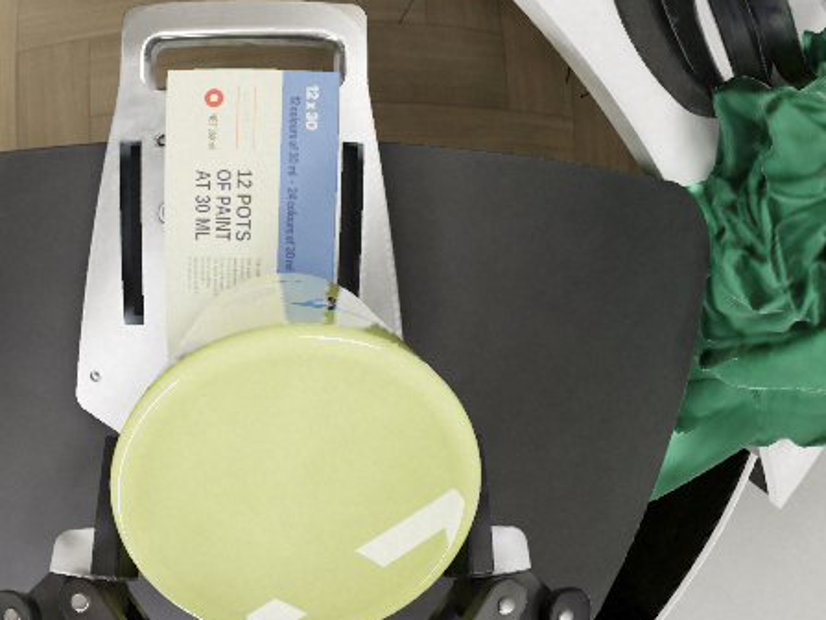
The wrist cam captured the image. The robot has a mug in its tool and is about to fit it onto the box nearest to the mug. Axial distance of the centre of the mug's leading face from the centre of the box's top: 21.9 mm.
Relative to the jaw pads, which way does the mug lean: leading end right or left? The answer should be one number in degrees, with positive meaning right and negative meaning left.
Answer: -1
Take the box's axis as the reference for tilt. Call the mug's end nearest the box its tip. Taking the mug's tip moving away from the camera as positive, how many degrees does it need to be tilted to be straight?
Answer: -4°
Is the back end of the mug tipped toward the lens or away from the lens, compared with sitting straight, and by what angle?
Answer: Toward the lens, 4°
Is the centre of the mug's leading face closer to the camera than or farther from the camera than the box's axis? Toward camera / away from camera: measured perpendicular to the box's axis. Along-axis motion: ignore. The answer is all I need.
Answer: Farther
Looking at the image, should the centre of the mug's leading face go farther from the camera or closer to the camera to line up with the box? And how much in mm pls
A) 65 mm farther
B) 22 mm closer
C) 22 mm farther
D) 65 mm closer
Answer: B
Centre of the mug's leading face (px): (286, 381)
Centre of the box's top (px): (247, 311)
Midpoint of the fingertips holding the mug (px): (294, 405)
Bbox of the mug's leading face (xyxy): [180, 272, 392, 476]
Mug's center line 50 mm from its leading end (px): (291, 432)
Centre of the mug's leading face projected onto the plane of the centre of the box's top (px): (285, 362)
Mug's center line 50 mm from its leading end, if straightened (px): (291, 442)
